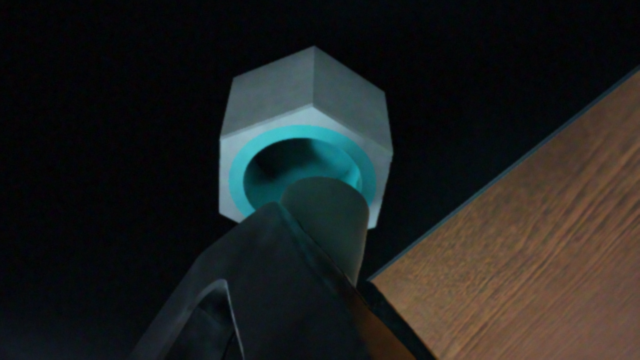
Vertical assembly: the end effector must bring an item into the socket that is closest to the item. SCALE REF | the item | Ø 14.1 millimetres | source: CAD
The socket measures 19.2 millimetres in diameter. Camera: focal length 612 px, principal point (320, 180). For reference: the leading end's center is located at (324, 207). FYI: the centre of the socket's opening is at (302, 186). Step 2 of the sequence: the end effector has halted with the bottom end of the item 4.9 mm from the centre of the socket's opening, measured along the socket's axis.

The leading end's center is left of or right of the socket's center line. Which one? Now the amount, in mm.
Right, 3.6 mm
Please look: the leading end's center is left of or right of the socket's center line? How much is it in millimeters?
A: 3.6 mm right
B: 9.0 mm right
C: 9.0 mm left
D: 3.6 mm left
A
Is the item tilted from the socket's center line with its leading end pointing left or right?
Right
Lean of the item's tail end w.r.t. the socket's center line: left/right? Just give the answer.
Left
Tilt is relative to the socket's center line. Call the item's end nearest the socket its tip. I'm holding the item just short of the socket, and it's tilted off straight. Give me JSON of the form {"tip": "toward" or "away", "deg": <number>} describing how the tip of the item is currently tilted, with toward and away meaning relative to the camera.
{"tip": "toward", "deg": 4}
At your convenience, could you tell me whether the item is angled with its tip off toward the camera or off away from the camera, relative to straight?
Toward
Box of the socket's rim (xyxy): [242, 137, 361, 228]
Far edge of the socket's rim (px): (302, 229)
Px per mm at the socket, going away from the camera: 4.7
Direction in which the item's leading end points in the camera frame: [0.17, -0.67, 0.72]
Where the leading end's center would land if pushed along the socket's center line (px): (324, 187)
